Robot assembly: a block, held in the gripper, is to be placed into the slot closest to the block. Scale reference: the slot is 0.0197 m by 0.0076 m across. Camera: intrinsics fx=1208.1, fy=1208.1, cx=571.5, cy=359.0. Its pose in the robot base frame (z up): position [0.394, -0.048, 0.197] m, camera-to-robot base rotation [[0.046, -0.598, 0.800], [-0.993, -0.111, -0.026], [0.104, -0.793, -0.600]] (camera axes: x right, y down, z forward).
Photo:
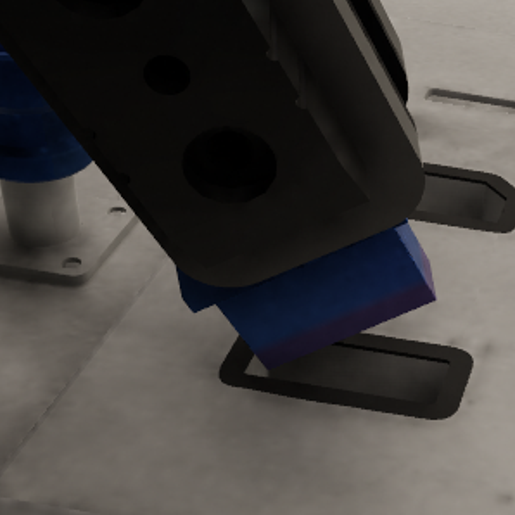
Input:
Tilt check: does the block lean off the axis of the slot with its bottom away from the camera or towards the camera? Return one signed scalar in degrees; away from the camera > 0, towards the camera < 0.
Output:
+4
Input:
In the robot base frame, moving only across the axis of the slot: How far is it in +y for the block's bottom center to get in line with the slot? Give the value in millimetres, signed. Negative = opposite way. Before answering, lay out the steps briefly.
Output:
Move right ≈ -0.2 mm, along [0.20, -0.98, 0.00]
Move away from the camera ≈ -0.3 mm, along [0.98, 0.20, 0.00]
y: -0.2 × -0.98 + -0.3 × 0.2 = 0.1 mm
Final answer: +0.1
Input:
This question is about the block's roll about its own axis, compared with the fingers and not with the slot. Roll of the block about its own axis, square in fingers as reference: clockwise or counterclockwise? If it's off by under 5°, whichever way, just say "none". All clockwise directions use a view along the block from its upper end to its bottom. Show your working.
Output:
Across its bottom, its midline runs from (267,350) to (433,280)
Square in the fingers, that would run from (267,349) to (433,281)
So it's rolled about 1° counterclockwise
Final answer: none
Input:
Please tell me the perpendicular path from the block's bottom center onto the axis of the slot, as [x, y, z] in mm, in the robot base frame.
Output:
[-0.3, 0.1, 0.0]
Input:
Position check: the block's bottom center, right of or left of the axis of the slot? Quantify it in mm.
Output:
0.2 mm right
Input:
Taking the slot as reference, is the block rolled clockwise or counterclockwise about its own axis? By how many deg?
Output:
18° counterclockwise
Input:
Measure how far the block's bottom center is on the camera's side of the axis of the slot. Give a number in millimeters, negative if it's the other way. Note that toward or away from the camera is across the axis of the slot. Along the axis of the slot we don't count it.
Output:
-0.3
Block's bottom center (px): (350,315)
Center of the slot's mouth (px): (348,366)
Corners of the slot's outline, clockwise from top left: (265,329), (451,360), (435,405), (240,373)
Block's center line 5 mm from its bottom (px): (326,279)
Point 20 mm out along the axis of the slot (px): (346,193)
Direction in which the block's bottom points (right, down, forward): [0.34, 0.67, 0.66]
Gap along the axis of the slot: 6.1 mm
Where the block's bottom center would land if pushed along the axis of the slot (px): (350,364)
